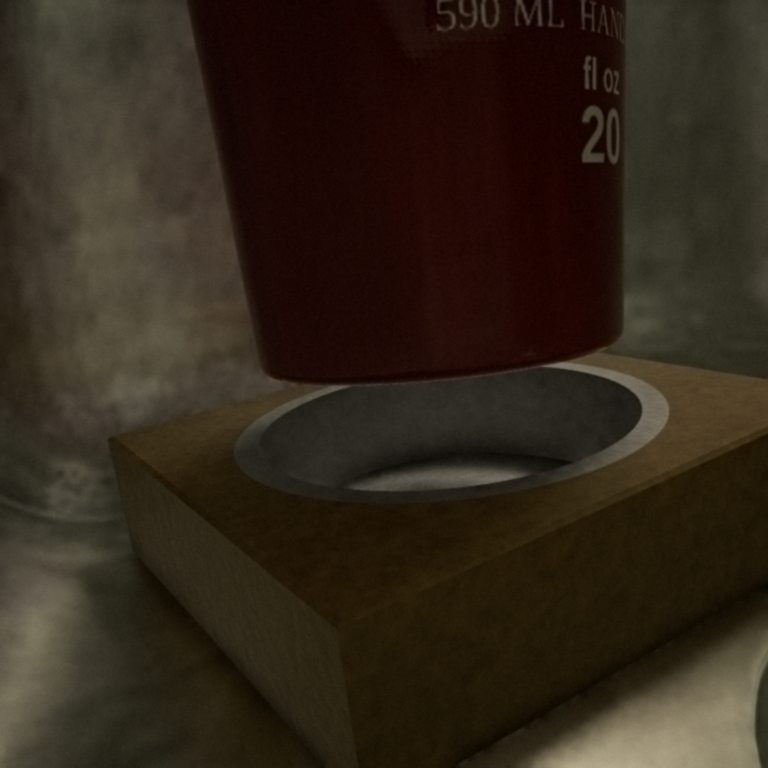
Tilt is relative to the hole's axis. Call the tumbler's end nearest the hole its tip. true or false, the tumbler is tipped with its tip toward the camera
true
